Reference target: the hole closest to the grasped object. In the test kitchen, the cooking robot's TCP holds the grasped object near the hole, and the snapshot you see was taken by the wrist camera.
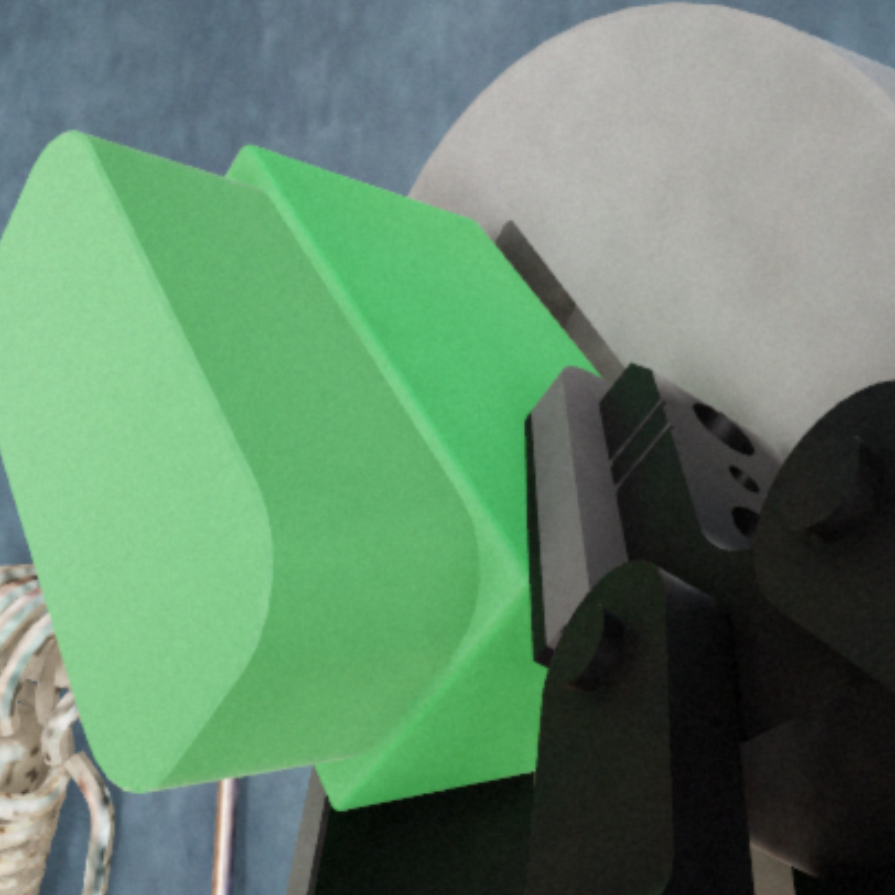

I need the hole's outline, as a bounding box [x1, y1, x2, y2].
[408, 216, 809, 801]
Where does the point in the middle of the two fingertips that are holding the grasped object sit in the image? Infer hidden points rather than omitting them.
(527, 599)
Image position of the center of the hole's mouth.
(563, 484)
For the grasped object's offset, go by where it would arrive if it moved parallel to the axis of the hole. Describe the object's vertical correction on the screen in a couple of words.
Move it down
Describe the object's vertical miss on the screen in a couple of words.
Too far up
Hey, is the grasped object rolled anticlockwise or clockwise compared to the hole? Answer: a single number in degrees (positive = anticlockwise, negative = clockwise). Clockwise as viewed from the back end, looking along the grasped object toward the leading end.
0
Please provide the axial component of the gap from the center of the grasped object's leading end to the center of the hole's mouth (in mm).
6.1 mm
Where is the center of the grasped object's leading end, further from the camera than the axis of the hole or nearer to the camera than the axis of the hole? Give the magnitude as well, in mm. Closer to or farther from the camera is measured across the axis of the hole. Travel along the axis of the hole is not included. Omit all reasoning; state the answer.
Nearer, 0.3 mm
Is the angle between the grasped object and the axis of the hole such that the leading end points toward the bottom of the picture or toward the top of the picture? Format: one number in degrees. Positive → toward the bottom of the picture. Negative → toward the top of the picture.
4
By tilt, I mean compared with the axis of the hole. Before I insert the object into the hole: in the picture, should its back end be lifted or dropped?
Dropped
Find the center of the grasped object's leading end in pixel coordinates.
(527, 466)
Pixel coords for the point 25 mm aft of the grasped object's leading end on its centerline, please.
(371, 448)
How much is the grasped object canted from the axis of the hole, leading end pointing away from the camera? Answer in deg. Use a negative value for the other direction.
10
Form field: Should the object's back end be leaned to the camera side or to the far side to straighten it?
The back end should be leaned 10° to the far side.
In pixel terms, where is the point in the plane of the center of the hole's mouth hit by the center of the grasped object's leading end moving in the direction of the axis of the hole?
(564, 466)
